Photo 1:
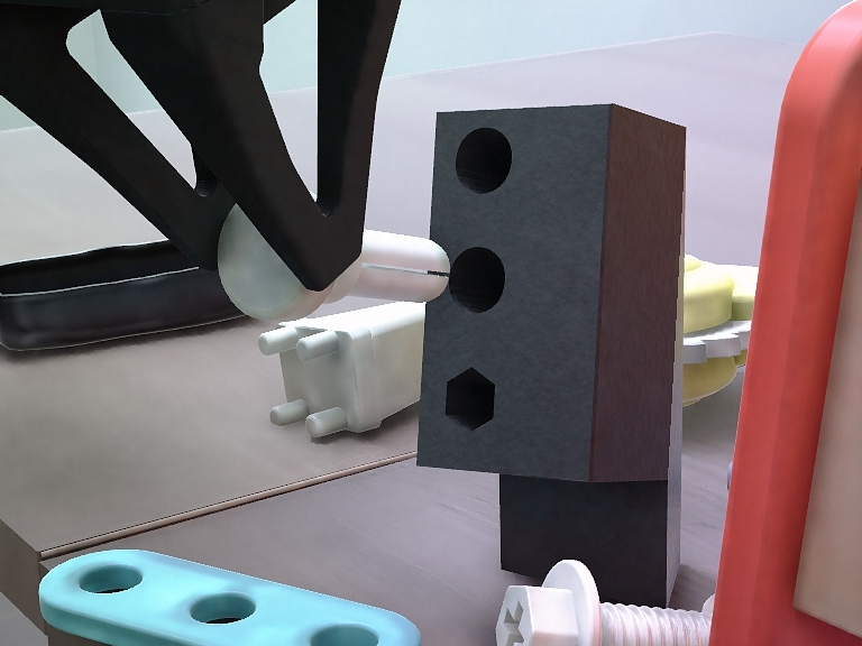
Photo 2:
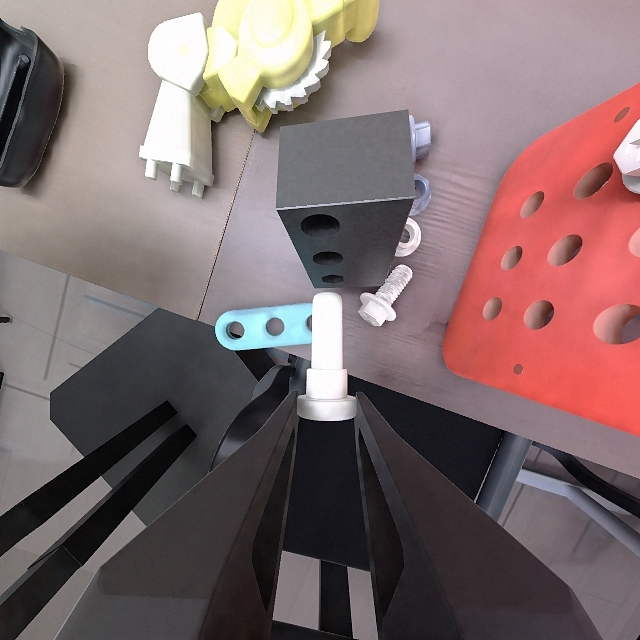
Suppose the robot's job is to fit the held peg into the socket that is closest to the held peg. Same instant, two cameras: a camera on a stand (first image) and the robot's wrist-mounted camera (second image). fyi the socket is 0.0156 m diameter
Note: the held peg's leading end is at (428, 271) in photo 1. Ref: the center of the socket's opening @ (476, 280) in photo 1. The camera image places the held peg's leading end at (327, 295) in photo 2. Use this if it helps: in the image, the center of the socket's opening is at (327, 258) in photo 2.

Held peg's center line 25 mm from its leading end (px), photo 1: (359, 263)
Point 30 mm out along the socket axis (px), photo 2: (327, 315)
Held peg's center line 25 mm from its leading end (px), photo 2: (327, 346)
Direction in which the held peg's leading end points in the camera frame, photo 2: [0.01, -0.98, 0.19]
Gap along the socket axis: 19.6 mm
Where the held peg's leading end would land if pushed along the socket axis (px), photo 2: (327, 258)
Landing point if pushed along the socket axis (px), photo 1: (476, 278)
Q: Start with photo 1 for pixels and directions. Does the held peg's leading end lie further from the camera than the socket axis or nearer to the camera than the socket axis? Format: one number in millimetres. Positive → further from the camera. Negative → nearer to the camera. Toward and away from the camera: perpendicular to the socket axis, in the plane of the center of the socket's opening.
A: +0.1
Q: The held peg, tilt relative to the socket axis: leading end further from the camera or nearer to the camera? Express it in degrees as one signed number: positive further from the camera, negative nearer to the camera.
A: 0
